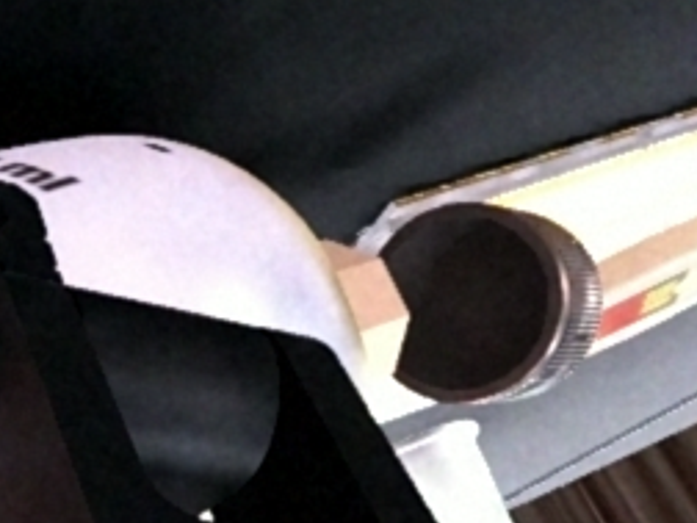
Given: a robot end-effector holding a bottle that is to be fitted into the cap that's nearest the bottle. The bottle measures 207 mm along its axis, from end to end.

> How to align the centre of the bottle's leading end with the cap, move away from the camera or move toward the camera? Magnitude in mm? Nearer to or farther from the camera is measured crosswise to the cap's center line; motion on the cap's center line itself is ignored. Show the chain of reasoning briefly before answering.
Leading end at (335, 319), cap at (458, 303)
Gap along the axis ≈ 6.4 mm
Pushed straight in, it lands at (353, 320)
Its miss has a component of 101.8 px away from the camera
Scale that way ≈ 6.18 px/mm
Offset = 101.8 / 6.18 = 16.5 mm
Answer: toward, 16.5 mm
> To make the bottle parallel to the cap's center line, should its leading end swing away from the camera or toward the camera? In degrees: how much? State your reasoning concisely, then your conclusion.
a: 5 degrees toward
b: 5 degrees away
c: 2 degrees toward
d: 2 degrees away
Leading end at (335, 319)
10 mm back along its center line: (299, 330)
If it were straight, that would be at (304, 317)
The difference has a component of 4.6 px away from the camera
At about 6.03 px/mm, that's 4.6 / 6.03 = 0.8 mm
Its tail end leans asin(0.8 / 10) = 5° that way, so its leading end points toward the camera
Answer: b
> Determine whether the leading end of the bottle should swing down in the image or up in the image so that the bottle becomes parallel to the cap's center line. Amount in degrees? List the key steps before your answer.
Leading end at (335, 319)
10 mm back along its center line: (299, 330)
If it were straight, that would be at (304, 317)
The difference has a component of 13.5 px down in the image
At about 6.59 px/mm, that's 13.5 / 6.59 = 2.0 mm
Its tail end leans asin(2.0 / 10) = 12° that way, so its leading end points up in the image
Answer: down, 12 degrees
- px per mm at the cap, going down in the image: 6.6
